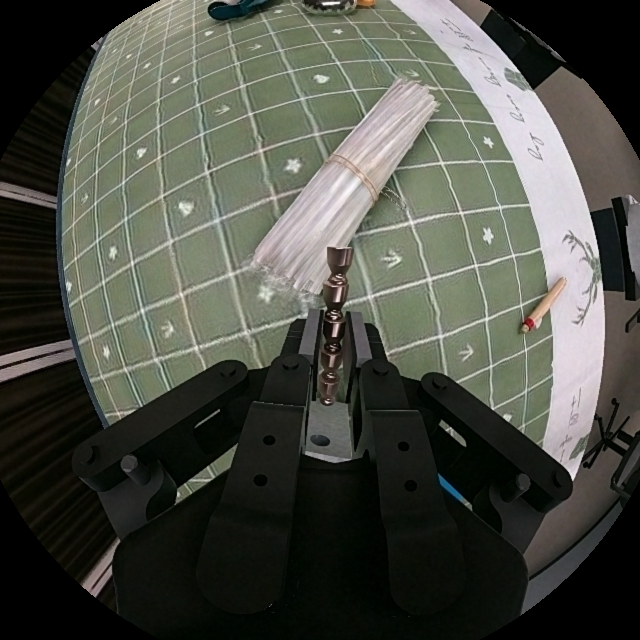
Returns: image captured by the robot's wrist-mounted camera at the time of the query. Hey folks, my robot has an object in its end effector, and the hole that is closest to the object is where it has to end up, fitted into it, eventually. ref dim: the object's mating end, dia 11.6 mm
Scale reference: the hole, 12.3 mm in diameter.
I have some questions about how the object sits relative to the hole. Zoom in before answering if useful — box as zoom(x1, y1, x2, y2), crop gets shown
zoom(240, 300, 420, 480)
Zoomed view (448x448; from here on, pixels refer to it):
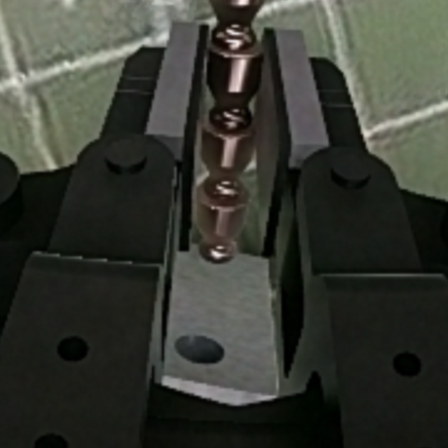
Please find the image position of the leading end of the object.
[217, 253]
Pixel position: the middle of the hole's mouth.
[199, 349]
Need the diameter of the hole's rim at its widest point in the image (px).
51 px
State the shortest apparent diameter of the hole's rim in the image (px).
28 px
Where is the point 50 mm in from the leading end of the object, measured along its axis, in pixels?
[235, 32]
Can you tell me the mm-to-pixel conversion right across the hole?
4.2
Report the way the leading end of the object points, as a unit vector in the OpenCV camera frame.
[-0.06, 0.94, 0.33]
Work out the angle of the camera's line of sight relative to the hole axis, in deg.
55.6°
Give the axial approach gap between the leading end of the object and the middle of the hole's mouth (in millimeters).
28.6 mm
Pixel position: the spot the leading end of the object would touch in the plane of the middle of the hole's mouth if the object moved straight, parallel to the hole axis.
[190, 356]
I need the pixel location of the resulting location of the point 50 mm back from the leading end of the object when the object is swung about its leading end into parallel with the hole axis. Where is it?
[271, 27]
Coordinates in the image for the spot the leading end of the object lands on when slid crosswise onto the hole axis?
[226, 247]
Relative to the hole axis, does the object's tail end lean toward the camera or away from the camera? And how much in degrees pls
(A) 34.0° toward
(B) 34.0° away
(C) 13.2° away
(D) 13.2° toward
D
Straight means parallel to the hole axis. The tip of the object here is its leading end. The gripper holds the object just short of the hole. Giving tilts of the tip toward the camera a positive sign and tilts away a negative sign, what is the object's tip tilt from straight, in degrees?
-13.2°
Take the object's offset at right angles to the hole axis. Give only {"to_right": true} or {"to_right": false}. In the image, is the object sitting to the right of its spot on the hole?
{"to_right": false}
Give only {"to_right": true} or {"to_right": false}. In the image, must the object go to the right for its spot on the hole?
{"to_right": true}
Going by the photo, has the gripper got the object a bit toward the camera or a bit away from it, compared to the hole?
A bit toward the camera, 4.1 mm.
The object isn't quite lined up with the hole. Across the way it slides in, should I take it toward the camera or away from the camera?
away
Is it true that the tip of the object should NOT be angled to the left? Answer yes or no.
no
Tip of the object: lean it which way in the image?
Left
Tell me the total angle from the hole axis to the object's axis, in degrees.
14.8°
